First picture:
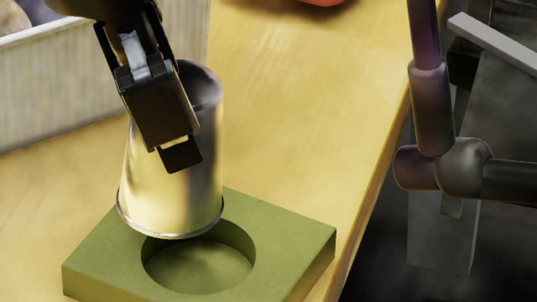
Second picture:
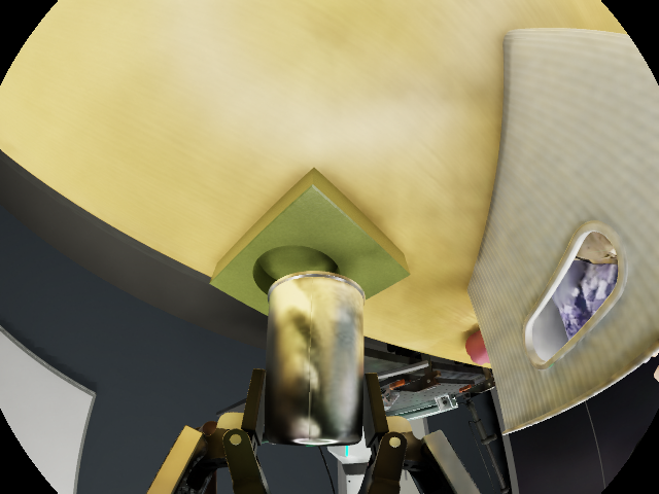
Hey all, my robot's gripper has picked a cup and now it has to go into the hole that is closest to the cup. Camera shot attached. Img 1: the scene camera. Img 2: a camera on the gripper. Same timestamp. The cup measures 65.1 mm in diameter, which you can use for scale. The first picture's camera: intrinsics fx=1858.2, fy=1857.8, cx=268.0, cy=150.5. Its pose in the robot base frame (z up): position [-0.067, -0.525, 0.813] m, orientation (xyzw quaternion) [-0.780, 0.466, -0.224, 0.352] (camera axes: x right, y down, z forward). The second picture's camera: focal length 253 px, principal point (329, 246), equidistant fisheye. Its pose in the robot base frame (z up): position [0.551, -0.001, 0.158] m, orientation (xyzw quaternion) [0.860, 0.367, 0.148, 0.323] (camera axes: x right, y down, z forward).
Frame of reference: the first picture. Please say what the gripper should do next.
Tilt the cup's rear end 4 degrees left, pivoting on its leading end. Move the cup 17.0 mm right and 12.4 mm closer to the camera. Then slide it straight in.
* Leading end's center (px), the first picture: (169, 202)
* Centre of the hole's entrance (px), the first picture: (198, 254)
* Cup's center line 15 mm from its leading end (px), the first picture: (171, 183)
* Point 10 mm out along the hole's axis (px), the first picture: (198, 242)
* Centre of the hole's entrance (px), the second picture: (296, 278)
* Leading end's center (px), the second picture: (316, 301)
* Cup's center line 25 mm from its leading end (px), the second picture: (315, 335)
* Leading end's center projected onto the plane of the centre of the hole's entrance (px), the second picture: (317, 267)
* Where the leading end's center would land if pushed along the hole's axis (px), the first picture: (170, 240)
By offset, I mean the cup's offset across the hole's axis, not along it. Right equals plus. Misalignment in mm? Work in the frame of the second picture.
15.3 mm
